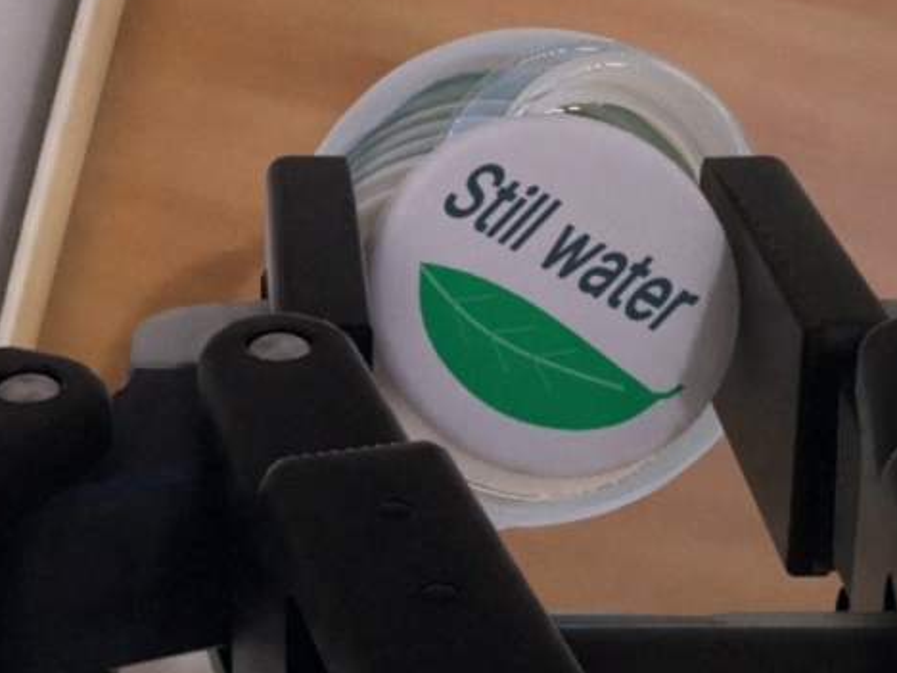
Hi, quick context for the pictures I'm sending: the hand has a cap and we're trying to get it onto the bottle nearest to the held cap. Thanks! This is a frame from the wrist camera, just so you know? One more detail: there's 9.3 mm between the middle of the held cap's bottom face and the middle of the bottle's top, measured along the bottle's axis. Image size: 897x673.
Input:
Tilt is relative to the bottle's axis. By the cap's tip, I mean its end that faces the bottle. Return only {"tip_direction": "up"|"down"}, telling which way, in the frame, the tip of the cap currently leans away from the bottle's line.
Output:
{"tip_direction": "down"}

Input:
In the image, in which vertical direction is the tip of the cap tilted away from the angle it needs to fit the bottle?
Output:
Down

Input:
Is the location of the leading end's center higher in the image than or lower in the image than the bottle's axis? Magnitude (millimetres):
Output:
lower, 14 mm

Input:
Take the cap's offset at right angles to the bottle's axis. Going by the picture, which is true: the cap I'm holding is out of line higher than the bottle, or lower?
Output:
lower

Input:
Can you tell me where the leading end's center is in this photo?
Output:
[529, 317]

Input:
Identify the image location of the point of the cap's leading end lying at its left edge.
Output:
[350, 318]

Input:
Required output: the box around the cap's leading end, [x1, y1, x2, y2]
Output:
[350, 144, 710, 498]

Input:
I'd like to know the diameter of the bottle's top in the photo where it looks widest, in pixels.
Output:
270 px

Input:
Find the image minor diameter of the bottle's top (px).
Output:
254 px

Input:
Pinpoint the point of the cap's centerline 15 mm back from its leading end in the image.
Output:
[553, 290]

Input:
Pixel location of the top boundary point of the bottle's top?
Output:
[614, 49]

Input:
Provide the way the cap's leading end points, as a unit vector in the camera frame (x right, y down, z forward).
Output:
[0.05, 0.28, 0.96]

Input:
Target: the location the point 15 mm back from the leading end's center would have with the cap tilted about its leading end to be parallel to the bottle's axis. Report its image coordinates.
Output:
[552, 298]

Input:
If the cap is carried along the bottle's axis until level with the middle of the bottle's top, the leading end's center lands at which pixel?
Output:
[516, 328]
